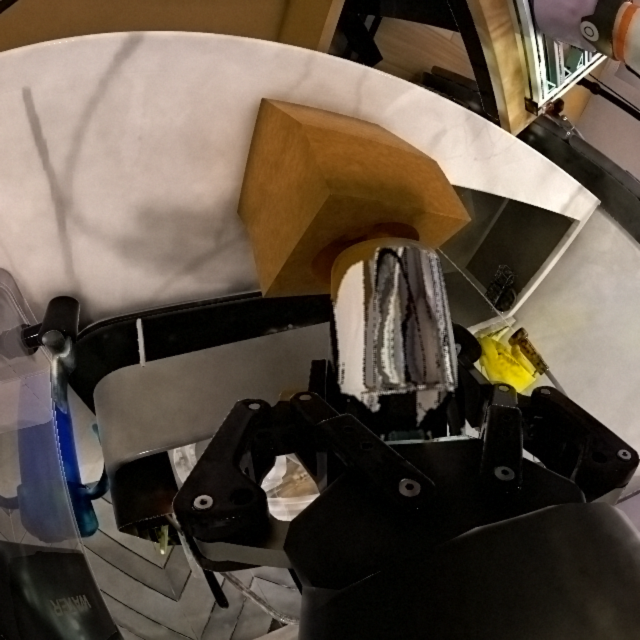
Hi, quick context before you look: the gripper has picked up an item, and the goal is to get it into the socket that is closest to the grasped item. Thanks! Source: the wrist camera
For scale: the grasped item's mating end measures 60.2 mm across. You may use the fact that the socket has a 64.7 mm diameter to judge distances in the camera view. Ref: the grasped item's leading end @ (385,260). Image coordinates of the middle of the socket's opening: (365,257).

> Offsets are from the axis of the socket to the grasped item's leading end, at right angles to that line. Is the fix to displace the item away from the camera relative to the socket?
Yes
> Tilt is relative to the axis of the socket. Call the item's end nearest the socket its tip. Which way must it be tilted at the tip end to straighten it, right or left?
left
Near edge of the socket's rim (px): (353,230)
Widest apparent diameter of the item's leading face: 100 px
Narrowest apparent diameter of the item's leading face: 43 px
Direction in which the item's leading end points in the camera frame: [-0.01, -0.97, 0.26]
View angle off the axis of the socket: 65°
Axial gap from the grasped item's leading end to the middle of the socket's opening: 8.4 mm
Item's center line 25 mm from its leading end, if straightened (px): (402,302)
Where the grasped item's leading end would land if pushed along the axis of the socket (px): (380,246)
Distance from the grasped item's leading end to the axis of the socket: 10.9 mm
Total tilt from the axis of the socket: 15°
